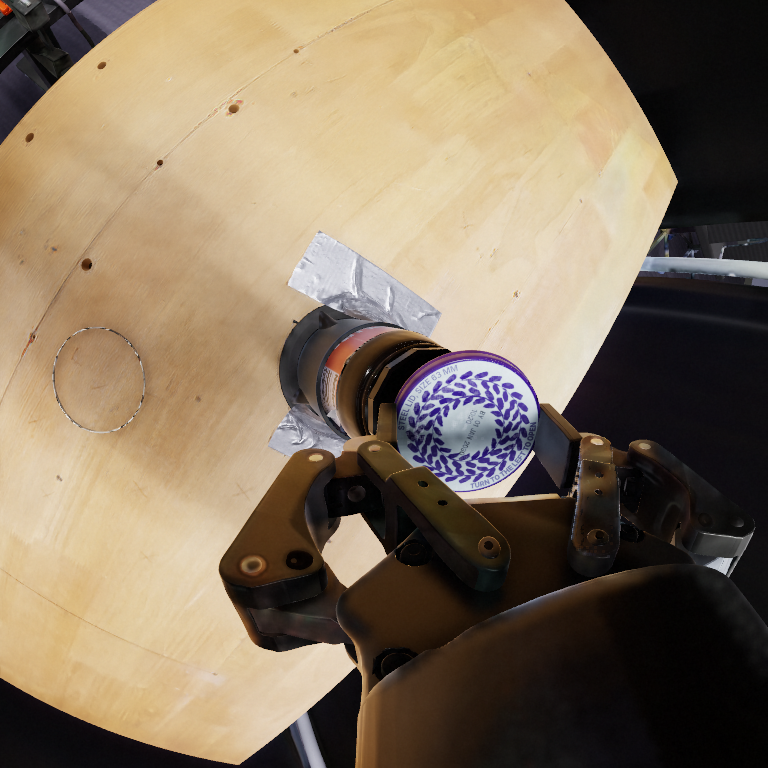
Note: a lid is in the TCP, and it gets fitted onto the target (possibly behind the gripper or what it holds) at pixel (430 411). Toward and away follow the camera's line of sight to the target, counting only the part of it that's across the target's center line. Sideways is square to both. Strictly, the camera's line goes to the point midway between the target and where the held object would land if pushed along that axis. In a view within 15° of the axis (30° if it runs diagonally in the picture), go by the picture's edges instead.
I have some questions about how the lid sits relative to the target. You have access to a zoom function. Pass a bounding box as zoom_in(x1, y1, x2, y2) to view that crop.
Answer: zoom_in(360, 260, 630, 530)
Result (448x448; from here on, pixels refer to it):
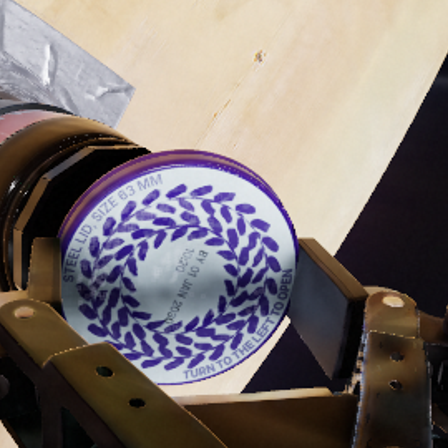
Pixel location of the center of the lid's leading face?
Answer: (176, 270)
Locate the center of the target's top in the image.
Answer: (117, 250)
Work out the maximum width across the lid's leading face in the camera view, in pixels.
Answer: 247 px
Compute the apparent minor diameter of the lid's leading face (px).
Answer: 218 px
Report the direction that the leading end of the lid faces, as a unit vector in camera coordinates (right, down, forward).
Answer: [0.02, -0.35, 0.94]
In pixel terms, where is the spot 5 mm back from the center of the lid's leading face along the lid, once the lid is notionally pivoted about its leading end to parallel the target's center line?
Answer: (186, 275)
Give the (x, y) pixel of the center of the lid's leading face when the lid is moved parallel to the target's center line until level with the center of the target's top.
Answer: (144, 254)
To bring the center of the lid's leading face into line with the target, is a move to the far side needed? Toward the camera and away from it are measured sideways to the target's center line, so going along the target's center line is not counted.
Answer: No
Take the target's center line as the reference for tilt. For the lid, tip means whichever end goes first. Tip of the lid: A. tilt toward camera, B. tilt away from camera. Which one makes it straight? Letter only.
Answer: A
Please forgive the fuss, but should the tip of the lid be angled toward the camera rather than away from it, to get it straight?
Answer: Yes
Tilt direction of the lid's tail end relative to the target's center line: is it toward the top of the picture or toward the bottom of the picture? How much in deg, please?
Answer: Down, 18.5°
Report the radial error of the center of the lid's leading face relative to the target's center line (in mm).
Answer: 9.2 mm
